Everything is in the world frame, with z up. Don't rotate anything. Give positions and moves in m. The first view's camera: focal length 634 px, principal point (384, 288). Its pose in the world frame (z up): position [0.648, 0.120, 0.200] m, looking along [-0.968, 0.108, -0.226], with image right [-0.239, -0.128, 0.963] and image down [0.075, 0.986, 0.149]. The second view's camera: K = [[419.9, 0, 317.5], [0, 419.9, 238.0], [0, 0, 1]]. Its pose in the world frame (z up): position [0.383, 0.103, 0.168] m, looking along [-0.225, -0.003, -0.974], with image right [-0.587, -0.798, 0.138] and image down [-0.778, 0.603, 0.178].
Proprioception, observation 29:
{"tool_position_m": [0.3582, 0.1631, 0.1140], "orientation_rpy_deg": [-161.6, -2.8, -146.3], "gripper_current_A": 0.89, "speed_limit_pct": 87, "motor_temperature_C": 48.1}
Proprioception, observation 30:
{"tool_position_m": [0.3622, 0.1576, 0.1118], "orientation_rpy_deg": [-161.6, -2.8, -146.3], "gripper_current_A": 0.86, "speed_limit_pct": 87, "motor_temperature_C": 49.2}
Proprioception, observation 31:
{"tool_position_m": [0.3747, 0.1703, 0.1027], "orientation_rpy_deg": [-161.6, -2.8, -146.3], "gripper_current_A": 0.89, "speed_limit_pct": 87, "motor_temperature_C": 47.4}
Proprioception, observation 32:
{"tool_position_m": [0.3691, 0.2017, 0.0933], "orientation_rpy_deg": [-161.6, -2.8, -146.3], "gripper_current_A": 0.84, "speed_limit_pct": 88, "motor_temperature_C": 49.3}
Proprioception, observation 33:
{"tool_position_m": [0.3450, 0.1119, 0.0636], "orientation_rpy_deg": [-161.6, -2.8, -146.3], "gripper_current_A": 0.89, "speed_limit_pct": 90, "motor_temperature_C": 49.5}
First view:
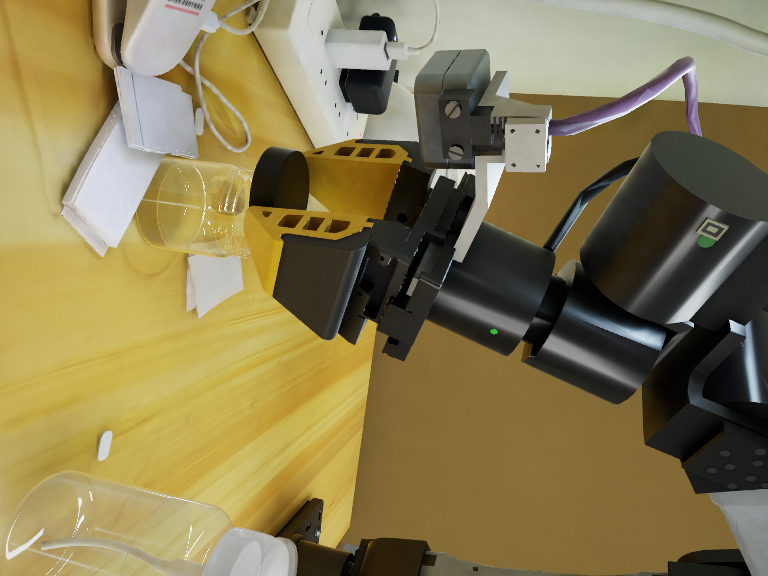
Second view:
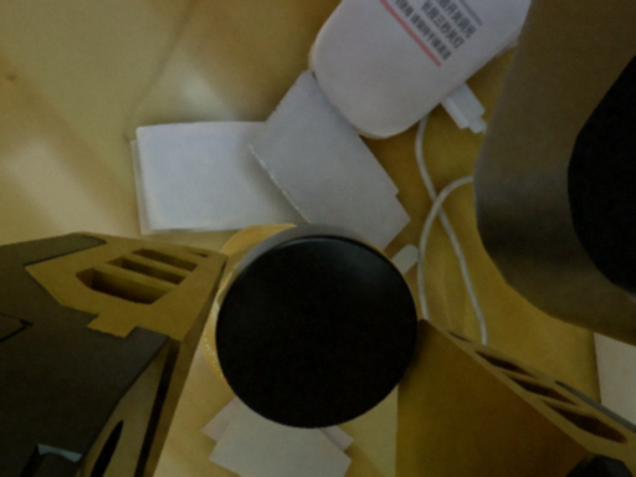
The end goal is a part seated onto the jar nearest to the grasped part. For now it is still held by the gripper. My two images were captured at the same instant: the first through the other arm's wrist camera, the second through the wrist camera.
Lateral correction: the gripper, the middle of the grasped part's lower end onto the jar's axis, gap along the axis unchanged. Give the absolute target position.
[0.3440, 0.1234, 0.0636]
